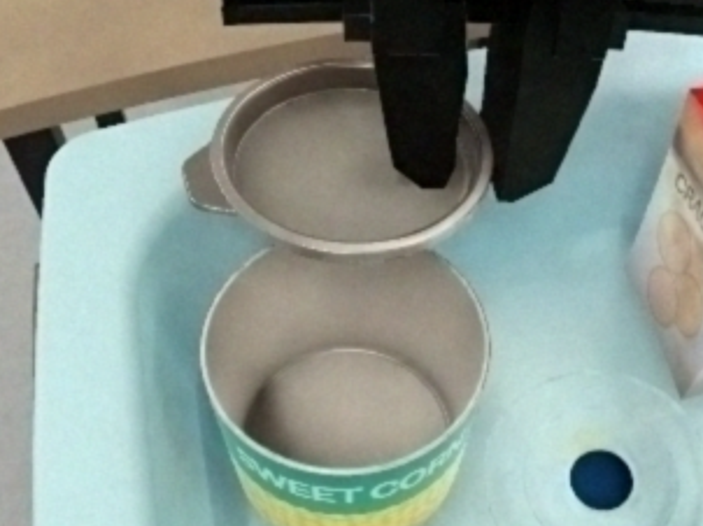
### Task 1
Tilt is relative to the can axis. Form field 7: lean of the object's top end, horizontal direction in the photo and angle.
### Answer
Right, 2.7°

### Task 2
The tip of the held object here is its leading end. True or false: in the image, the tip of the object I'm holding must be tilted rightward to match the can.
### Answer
True

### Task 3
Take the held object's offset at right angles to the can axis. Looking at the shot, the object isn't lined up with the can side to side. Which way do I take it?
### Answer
Left

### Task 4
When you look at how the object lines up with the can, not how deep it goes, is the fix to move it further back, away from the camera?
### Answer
No

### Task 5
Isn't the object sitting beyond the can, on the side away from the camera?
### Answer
Yes

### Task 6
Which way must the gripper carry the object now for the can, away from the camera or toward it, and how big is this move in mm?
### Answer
Toward the camera, 37.8 mm.
